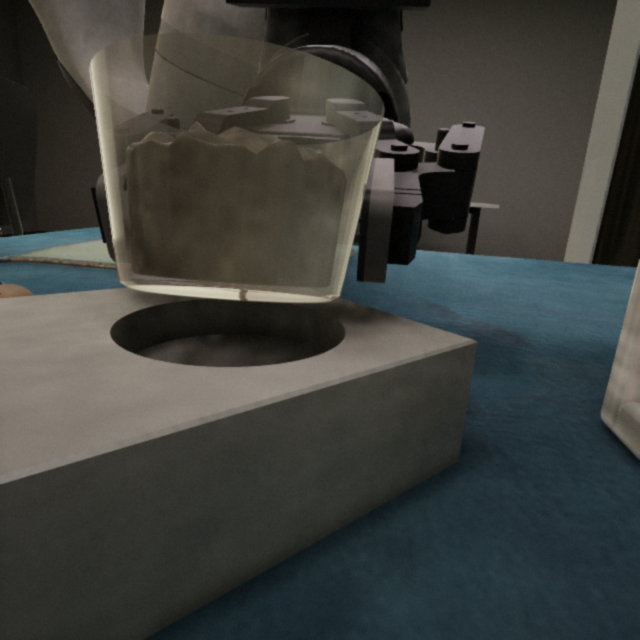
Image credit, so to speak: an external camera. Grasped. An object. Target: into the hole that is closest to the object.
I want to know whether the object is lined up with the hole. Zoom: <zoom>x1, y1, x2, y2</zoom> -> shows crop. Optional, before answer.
<zoom>80, 10, 460, 390</zoom>
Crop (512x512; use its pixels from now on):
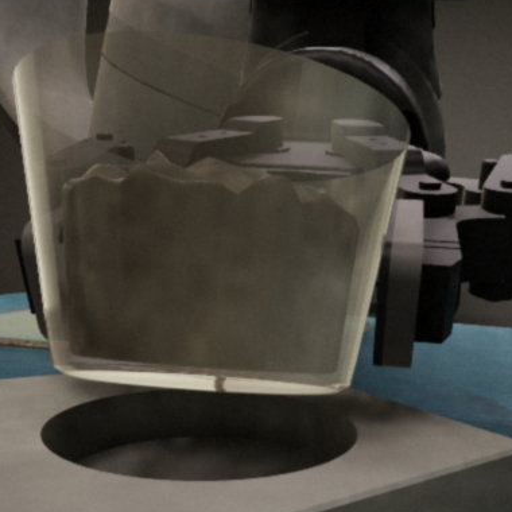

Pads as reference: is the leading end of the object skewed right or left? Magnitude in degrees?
0 degrees

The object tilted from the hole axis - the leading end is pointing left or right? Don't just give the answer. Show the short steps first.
Leading end at [207, 382]
30 mm back along its center line: [218, 195]
If it were straight, that would be at [208, 189]
The difference has a component of 9.6 px right
At about 6.52 px/mm, that's 9.6 / 6.52 = 1.5 mm
Its back end leans asin(1.5 / 30) = 3° that way, so its leading end points left
Answer: left

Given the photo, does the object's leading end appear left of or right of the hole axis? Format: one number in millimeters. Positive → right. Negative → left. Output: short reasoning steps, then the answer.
Leading end at [207, 382], hole at [206, 424]
Gap along the axis ≈ 7.3 mm
Pushed straight in, it lands at [207, 424]
Its miss has a component of 0.6 px right
Scale that way ≈ 6.05 px/mm
Offset = 0.6 / 6.05 = 0.1 mm
Answer: 0.1

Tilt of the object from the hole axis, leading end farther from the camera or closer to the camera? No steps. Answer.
closer

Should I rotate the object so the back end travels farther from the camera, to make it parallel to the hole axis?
no
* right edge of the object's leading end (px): [347, 391]
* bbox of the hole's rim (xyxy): [40, 388, 357, 481]
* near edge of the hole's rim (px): [206, 481]
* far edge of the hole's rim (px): [206, 388]
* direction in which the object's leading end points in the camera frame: [-0.08, 0.99, 0.10]
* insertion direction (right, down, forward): [-0.06, 0.96, 0.27]
